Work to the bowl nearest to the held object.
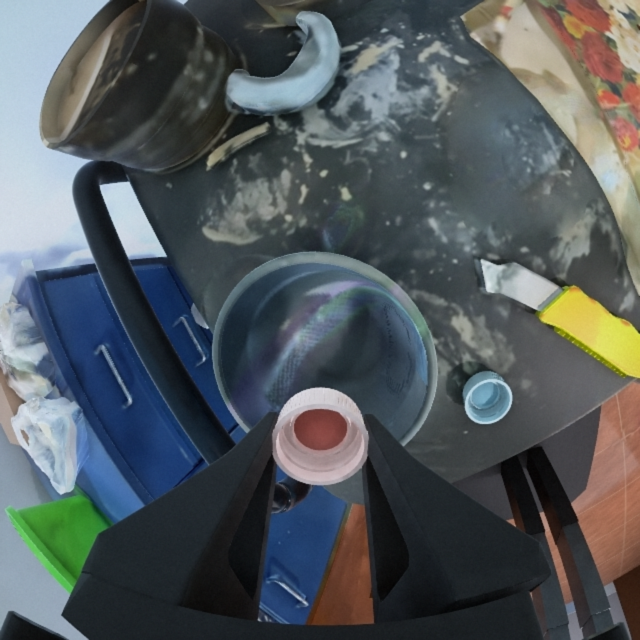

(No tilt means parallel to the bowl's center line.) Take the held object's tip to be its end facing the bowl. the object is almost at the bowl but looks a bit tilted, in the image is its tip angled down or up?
its tip is angled down.

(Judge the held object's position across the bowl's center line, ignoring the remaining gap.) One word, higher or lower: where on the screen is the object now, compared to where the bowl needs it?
lower

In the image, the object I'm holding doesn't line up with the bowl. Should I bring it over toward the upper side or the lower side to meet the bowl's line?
upper

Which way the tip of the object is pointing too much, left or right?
It points too much to the left.

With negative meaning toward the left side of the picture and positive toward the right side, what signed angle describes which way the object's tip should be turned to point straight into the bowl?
+15°

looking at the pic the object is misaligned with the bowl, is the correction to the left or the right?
to the left

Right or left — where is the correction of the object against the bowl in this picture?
Left
